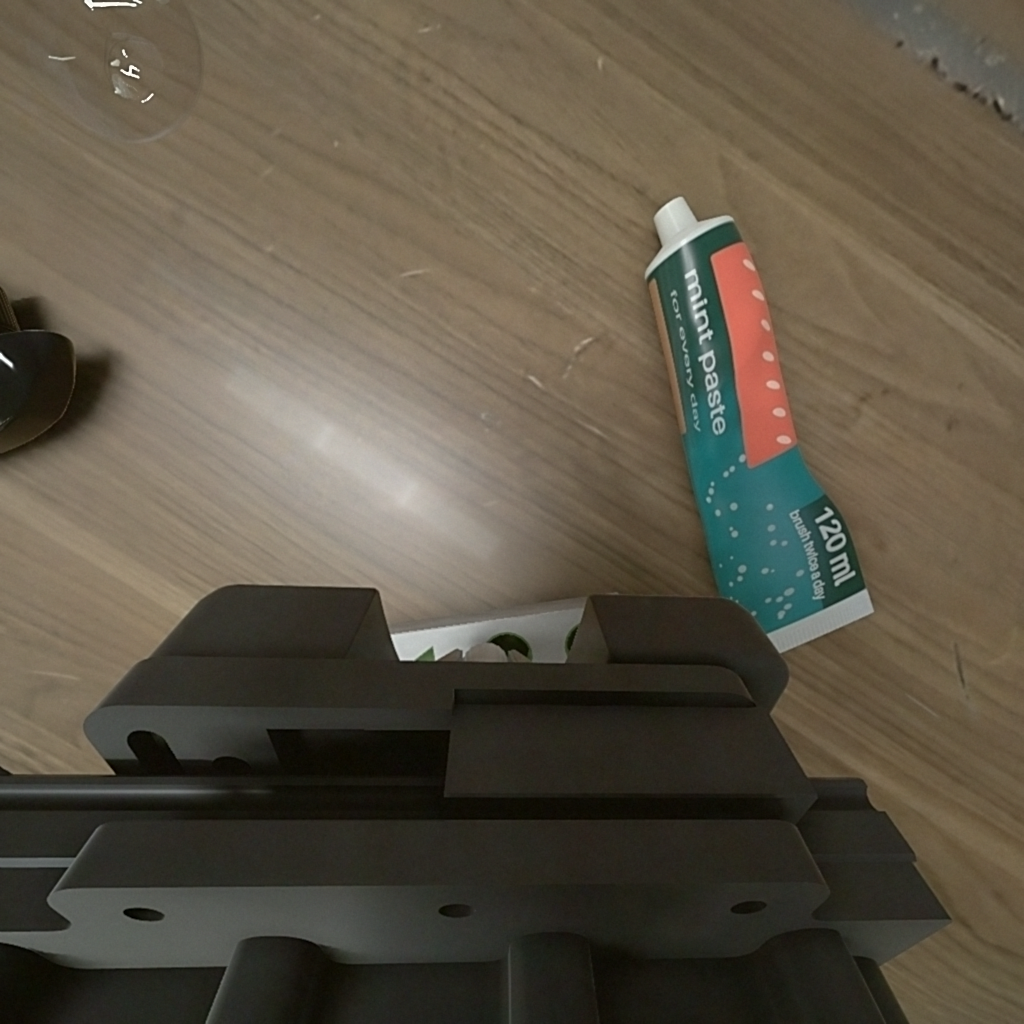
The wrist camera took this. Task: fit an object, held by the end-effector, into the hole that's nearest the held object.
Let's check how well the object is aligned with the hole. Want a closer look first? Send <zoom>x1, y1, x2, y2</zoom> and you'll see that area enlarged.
<zoom>370, 560, 540, 730</zoom>
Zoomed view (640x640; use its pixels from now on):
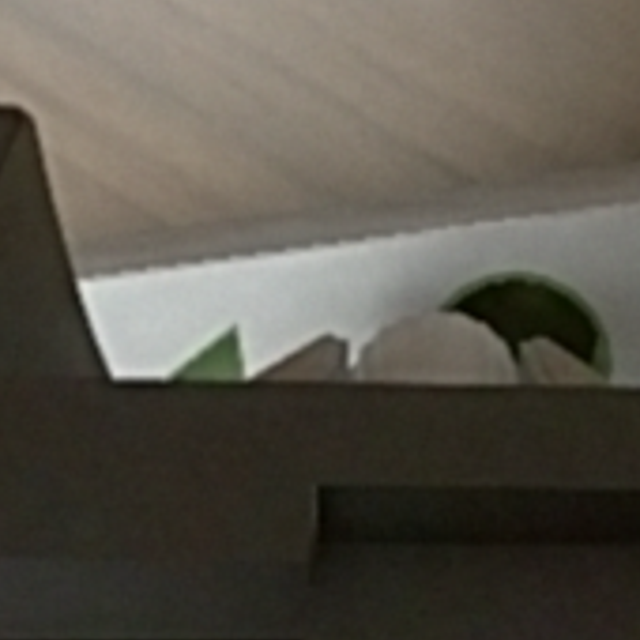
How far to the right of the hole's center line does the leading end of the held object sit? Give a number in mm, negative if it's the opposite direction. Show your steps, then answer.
Leading end at [432, 395], hole at [515, 364]
Gap along the axis ≈ 10.2 mm
Pushed straight in, it lands at [438, 351]
Its miss has a component of 77.8 px to the left
Scale that way ≈ 9.38 px/mm
Offset = 77.8 / 9.38 = 8.3 mm
Answer: -8.3
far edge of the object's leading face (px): [427, 479]
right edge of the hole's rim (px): [604, 370]
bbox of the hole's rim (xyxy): [427, 279, 603, 449]
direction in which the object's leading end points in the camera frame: [-0.09, -0.11, 0.99]
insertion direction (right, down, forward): [-0.01, -0.09, 1.00]
